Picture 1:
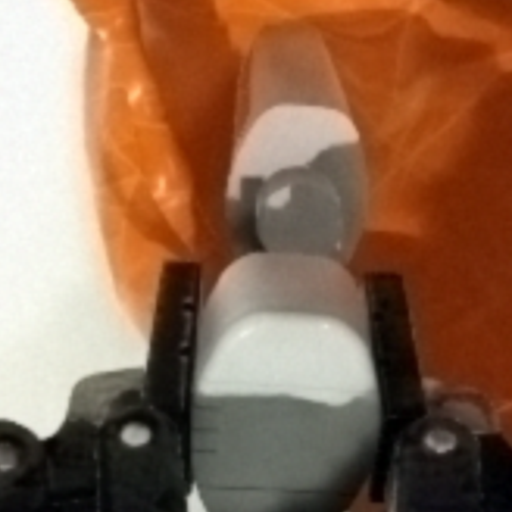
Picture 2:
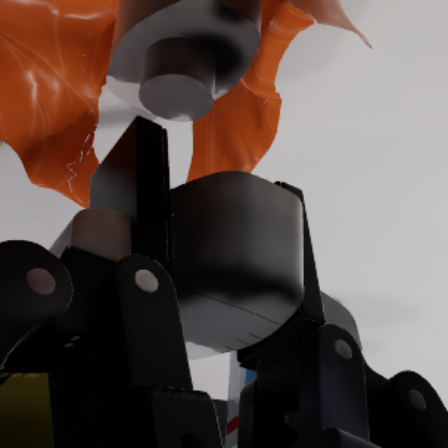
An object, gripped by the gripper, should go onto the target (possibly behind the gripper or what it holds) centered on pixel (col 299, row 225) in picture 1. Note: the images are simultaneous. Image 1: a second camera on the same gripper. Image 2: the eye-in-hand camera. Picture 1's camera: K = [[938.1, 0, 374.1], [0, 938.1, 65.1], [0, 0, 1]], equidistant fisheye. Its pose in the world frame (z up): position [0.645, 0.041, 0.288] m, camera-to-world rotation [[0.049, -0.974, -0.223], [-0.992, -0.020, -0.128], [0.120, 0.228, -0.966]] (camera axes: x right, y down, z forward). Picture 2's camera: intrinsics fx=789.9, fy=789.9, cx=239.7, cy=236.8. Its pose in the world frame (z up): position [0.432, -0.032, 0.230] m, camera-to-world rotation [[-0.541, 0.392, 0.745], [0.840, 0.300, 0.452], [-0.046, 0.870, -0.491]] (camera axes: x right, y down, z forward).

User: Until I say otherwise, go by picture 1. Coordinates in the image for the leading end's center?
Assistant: (279, 368)
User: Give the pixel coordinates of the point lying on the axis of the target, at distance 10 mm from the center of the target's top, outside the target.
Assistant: (302, 244)
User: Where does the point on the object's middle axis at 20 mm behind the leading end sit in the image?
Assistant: (283, 438)
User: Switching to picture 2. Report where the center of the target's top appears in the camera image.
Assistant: (176, 99)
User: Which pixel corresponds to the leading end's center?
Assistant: (205, 230)
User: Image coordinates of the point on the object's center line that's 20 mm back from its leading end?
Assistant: (201, 317)
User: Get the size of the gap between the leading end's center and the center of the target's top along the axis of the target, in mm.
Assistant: 39.5 mm
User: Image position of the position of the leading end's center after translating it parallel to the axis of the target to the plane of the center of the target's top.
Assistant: (217, 84)
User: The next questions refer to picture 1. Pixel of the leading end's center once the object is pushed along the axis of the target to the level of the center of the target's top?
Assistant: (274, 270)
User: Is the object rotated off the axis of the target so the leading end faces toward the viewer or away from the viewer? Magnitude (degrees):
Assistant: Toward, 2.0°
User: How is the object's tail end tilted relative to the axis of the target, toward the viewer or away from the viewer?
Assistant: Away
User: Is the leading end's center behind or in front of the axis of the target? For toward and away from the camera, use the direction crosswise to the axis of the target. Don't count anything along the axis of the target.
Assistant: Behind
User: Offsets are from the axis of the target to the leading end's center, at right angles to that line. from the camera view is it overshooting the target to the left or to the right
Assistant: to the left
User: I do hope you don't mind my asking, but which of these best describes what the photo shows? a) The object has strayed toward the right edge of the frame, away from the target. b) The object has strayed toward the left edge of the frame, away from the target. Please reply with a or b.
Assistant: b
